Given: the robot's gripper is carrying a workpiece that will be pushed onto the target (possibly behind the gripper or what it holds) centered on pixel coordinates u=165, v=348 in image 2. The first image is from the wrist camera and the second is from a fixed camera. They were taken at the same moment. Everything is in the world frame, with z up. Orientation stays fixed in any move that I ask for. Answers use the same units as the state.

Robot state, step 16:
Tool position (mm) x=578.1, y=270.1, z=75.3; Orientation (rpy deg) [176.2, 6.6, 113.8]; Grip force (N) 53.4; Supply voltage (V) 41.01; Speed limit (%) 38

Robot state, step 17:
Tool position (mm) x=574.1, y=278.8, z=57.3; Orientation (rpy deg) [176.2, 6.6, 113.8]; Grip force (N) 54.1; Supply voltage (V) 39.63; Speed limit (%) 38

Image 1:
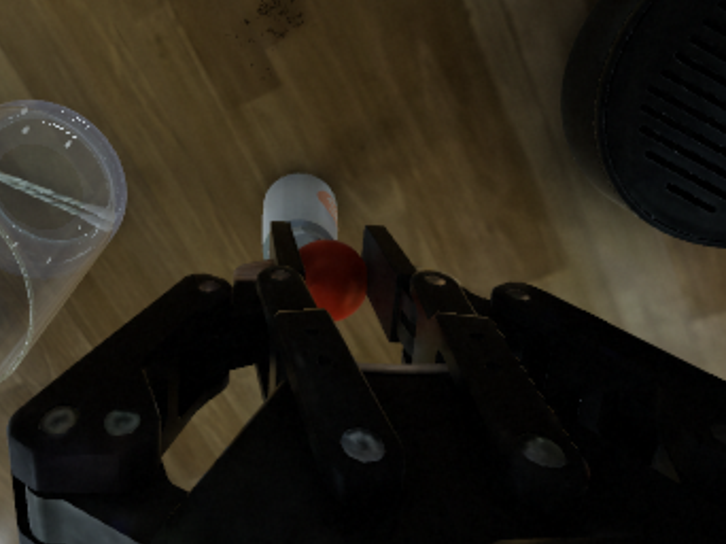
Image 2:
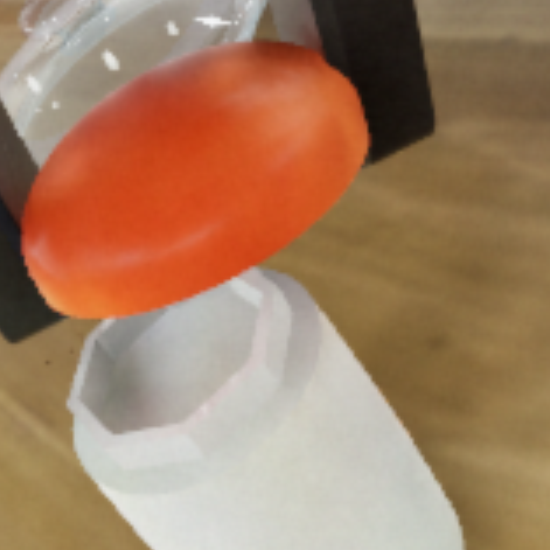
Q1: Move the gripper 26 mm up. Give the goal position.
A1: x=574.1, y=278.8, z=83.3

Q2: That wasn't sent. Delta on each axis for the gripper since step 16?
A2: x=-4.0, y=8.7, z=-18.0

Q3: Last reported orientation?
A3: [176.2, 6.6, 113.8]
